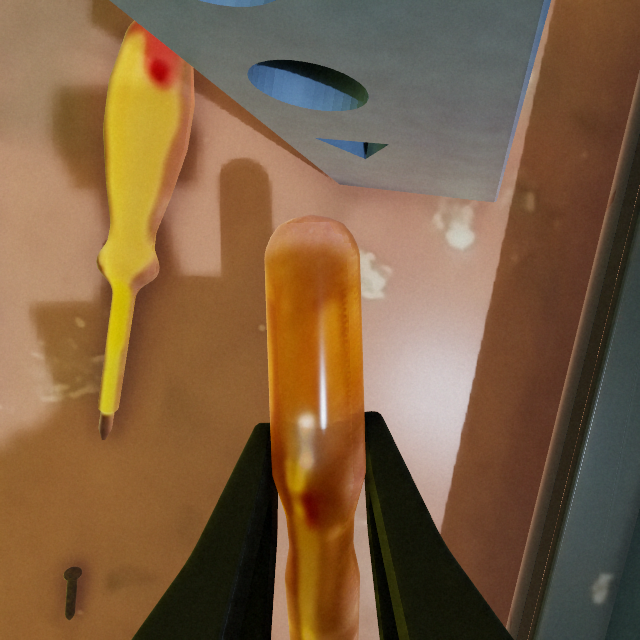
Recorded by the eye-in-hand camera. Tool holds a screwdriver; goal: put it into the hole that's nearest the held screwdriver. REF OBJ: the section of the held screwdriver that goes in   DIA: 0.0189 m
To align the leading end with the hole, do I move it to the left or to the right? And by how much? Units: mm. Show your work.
Leading end at x=310, y=214, hole at x=308, y=88
Gap along the axis ≈ 22.1 mm
Pushed straight in, it lands at x=330, y=98
Its miss has a component of 23.0 px to the right
Scale that way ≈ 5.37 px/mm
Offset = 23.0 / 5.37 = 4.3 mm
Answer: left, 4.3 mm
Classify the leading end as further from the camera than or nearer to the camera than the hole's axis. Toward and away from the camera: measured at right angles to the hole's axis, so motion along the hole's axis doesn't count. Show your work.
Leading end at x=310, y=214, hole at x=308, y=88
Gap along the axis ≈ 22.1 mm
Pushed straight in, it lands at x=330, y=98
Its miss has a component of 5.1 px further from the camera
Scale that way ≈ 1.92 px/mm
Offset = 5.1 / 1.92 = 2.7 mm
Answer: further
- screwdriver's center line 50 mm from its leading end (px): x=318, y=459
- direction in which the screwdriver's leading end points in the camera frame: [-0.03, -0.99, -0.12]
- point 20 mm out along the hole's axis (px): x=290, y=198
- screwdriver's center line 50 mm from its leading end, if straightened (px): x=271, y=456
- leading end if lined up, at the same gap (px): x=289, y=209
